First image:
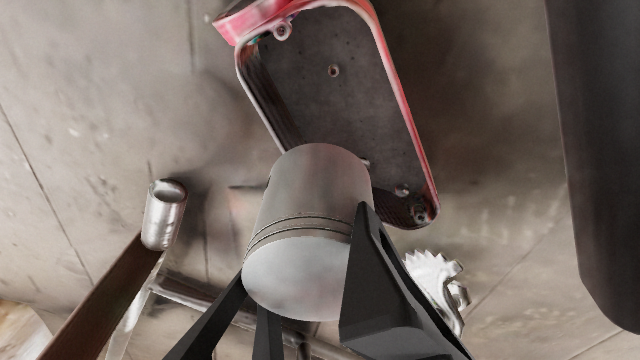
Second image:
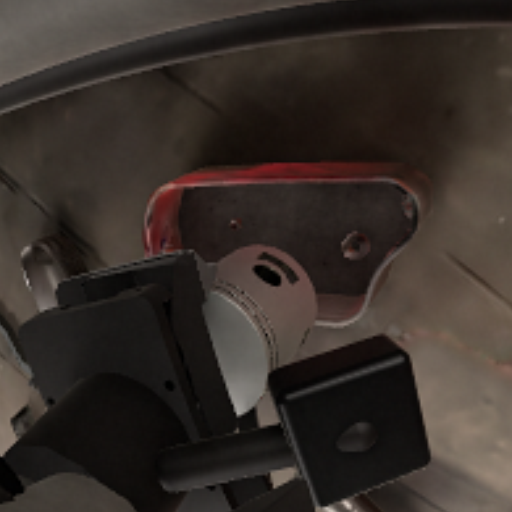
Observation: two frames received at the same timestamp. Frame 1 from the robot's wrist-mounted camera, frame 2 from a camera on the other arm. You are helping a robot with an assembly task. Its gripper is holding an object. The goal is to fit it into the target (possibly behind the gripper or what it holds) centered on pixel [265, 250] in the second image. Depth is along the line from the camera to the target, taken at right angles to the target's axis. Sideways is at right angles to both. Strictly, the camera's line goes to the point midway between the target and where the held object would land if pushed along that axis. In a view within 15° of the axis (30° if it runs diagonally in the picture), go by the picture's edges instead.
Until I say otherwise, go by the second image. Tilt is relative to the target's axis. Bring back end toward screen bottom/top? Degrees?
Toward screen bottom, 2°
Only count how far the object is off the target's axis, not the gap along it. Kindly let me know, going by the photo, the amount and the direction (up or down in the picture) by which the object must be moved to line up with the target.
Up, 21.9 mm
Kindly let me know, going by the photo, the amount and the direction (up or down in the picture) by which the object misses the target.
Down, 21.9 mm
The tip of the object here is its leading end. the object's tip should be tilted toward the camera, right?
yes
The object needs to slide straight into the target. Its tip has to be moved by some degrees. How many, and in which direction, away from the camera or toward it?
3 degrees, toward the camera.
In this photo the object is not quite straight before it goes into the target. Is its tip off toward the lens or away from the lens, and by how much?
Away from the lens, 3°
